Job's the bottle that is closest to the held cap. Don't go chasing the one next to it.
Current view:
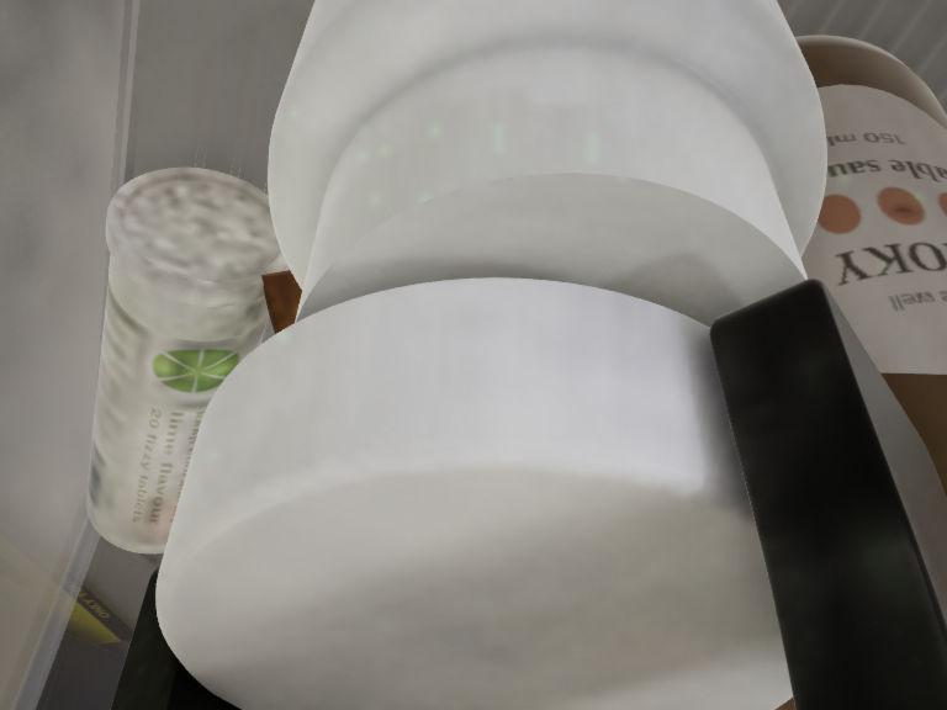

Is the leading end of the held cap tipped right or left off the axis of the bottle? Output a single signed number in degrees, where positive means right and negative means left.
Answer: 0

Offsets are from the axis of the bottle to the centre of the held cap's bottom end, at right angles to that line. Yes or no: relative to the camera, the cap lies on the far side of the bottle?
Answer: Yes

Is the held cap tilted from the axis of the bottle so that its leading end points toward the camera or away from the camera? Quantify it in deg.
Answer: toward, 2°

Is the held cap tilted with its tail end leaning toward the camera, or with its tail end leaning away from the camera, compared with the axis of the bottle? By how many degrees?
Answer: away, 2°

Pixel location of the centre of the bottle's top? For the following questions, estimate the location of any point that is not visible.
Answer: [553, 396]

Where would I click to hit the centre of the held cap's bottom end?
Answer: [498, 493]

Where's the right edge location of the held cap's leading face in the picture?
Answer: [800, 490]

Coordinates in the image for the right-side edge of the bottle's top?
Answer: [823, 390]

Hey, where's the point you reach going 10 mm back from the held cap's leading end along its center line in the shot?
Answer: [497, 609]

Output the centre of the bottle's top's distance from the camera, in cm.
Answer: 7.2 cm

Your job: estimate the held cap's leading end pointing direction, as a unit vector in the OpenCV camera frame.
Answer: [0.02, -0.73, 0.68]

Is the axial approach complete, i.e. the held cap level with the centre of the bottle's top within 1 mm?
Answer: no
